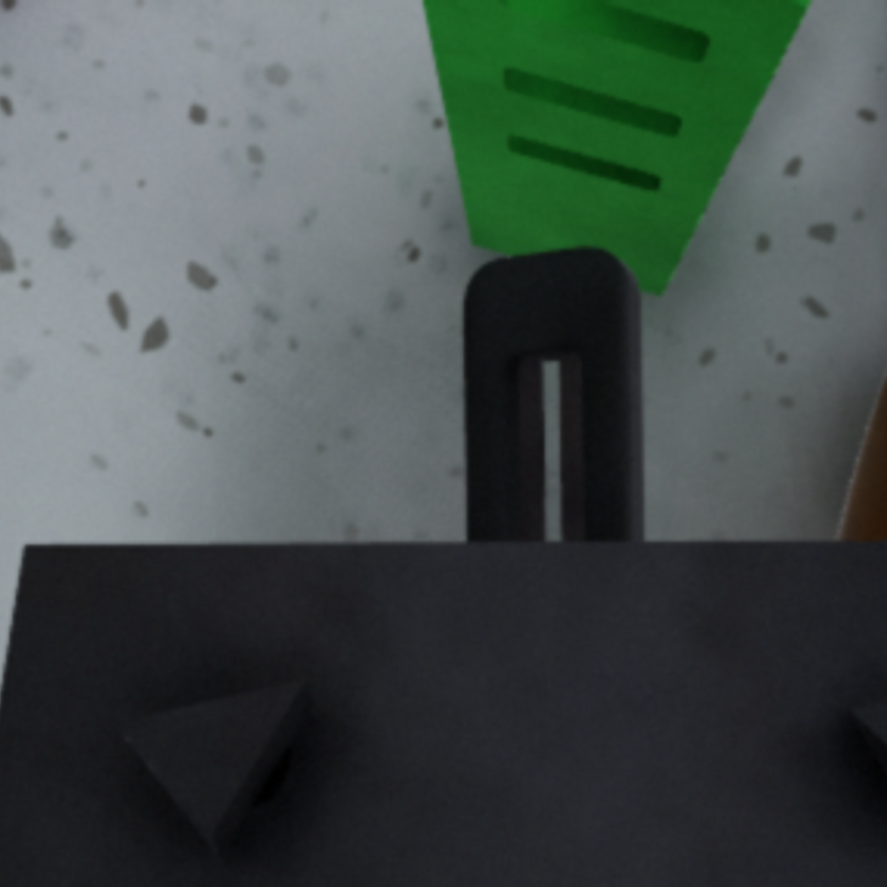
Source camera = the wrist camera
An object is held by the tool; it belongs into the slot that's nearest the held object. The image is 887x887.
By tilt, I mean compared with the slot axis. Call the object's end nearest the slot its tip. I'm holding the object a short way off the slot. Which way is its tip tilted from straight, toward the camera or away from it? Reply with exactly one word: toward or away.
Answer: away

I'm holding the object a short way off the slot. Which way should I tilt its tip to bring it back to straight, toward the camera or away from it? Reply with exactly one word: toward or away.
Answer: toward

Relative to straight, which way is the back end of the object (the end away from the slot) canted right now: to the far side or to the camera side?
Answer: Camera side

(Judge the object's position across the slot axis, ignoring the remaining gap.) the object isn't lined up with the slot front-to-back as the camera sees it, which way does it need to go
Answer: back, away from the camera

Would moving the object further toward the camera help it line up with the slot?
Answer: No

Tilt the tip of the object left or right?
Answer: Right

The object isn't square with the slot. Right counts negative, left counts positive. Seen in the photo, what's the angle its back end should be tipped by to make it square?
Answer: 14.1°
